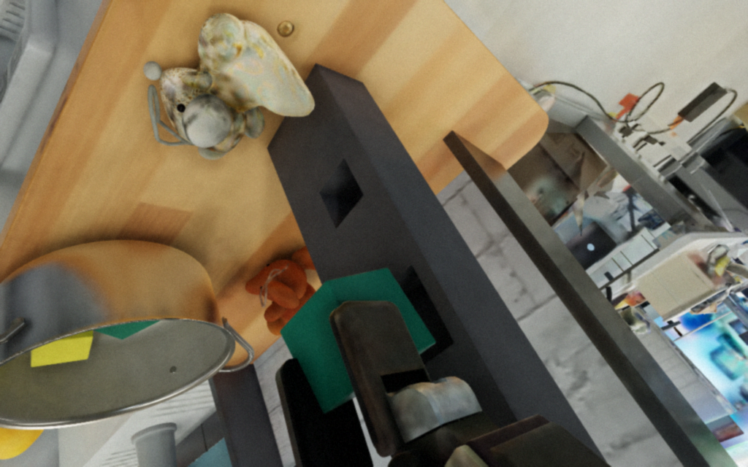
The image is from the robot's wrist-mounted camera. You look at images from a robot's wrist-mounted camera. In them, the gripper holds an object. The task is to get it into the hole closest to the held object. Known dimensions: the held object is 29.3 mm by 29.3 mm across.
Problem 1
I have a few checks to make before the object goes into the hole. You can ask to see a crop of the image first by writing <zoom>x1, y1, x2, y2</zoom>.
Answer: <zoom>220, 200, 450, 430</zoom>
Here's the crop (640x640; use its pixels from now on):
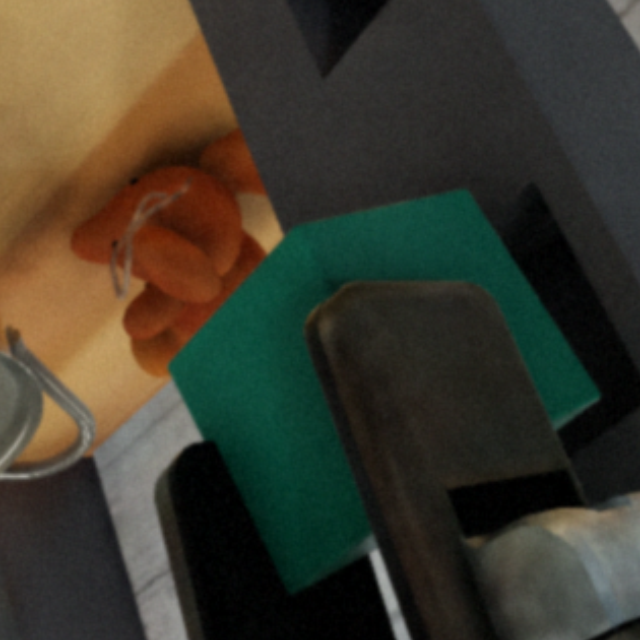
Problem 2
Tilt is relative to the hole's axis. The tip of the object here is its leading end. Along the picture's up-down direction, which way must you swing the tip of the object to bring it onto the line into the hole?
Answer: Downward
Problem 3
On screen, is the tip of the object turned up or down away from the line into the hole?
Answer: up
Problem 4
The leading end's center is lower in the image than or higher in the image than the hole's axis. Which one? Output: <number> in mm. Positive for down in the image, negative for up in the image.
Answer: -1
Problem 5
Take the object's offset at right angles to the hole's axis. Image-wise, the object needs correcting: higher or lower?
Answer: Lower
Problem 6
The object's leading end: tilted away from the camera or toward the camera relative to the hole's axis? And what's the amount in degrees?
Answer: away, 5°
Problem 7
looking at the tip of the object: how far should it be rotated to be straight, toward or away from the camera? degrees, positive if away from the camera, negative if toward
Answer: -5°
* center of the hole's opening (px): (513, 347)
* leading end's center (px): (459, 349)
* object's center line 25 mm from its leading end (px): (317, 405)
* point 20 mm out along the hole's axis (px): (397, 362)
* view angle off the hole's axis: 43°
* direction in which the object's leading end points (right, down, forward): [0.63, -0.07, 0.77]
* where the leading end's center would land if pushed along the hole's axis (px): (509, 343)
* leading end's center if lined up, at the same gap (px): (464, 354)
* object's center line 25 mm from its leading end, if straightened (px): (297, 369)
